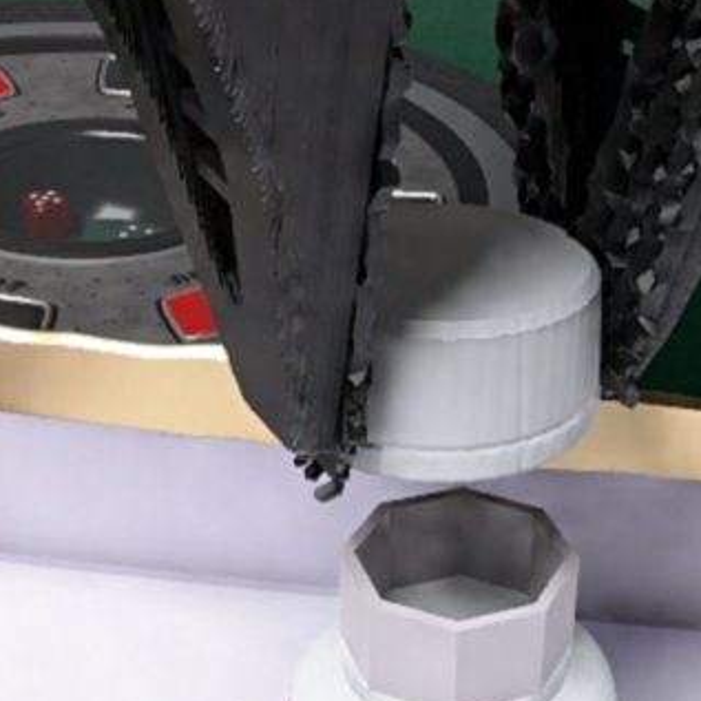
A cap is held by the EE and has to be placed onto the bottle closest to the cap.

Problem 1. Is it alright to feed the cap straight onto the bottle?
No. Tilt the cap's top 4° nearer to the camera, pivoting on its lower end. Move the cap 0.21 cm to the right and 0.13 cm further from the camera. Then slide it straight on.
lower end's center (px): (443, 406)
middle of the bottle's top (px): (460, 554)
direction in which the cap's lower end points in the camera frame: [-0.07, 0.85, 0.52]
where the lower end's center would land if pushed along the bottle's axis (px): (439, 561)
